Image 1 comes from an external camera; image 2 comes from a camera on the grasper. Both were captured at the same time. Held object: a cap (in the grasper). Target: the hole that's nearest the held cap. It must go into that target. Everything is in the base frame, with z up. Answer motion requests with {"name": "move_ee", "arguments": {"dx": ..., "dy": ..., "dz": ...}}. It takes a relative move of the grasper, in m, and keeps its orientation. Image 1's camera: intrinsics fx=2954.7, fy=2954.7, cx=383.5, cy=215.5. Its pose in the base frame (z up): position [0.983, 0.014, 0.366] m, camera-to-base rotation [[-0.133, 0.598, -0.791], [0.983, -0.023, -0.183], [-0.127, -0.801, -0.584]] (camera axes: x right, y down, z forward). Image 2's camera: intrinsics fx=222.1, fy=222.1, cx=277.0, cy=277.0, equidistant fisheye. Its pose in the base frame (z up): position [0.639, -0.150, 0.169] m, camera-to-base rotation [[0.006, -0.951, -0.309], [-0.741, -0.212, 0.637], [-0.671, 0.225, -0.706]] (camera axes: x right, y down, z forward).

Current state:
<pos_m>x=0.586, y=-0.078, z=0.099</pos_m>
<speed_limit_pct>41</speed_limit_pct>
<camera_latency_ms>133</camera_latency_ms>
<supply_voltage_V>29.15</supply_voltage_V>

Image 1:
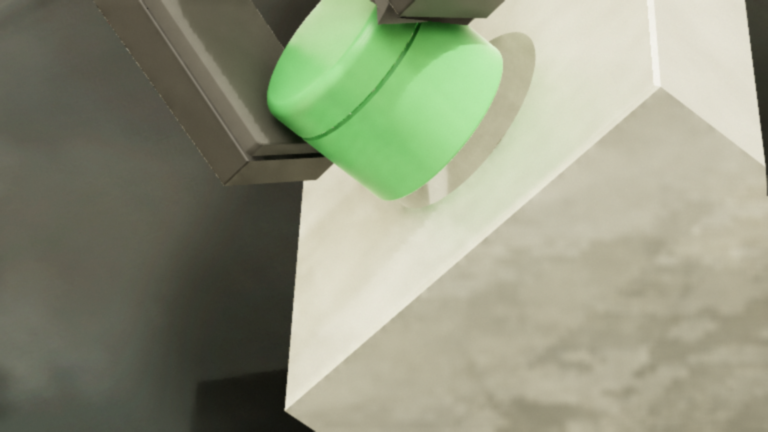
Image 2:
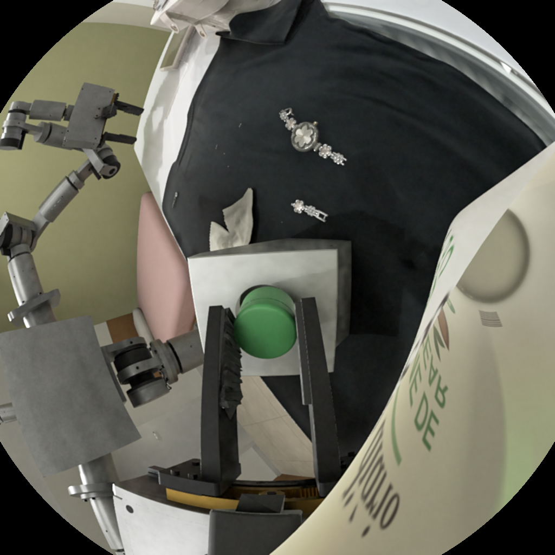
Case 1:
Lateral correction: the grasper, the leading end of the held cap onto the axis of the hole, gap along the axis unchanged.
{"name": "move_ee", "arguments": {"dx": -0.002, "dy": 0.002, "dz": 0.002}}

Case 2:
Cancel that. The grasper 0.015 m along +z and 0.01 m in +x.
{"name": "move_ee", "arguments": {"dx": 0.010, "dy": 0.000, "dz": 0.015}}
